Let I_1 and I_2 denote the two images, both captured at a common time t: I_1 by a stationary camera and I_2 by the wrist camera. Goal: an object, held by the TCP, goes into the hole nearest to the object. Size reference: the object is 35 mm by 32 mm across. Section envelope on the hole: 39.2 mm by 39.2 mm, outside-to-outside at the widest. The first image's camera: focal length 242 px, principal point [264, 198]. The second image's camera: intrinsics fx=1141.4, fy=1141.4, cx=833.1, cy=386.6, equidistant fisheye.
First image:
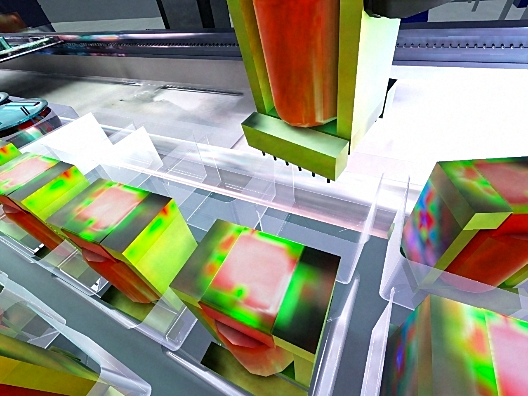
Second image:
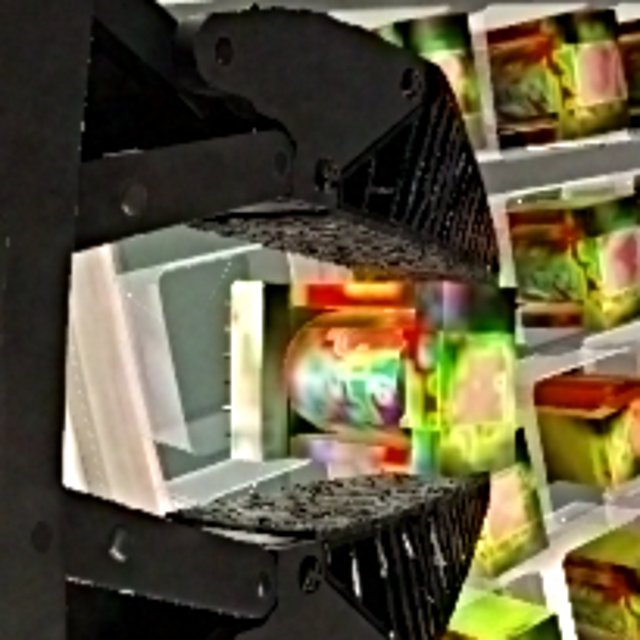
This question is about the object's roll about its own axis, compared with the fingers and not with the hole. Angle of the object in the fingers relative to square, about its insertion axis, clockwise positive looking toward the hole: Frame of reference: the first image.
-2°
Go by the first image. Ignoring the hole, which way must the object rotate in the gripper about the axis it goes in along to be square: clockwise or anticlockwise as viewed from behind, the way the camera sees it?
clockwise
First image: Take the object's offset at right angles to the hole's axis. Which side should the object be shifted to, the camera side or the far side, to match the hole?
The camera side, 5 mm.
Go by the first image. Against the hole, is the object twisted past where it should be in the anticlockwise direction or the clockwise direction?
clockwise
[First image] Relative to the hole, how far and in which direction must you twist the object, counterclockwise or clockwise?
Twist it 14° counterclockwise.
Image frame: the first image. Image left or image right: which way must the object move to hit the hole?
Image right
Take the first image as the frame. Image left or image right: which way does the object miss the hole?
Image left
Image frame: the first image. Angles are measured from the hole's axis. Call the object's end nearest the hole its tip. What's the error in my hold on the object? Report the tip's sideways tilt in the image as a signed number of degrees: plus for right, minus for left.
5°
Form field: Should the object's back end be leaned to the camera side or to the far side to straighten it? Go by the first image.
The back end should be leaned 9° to the far side.
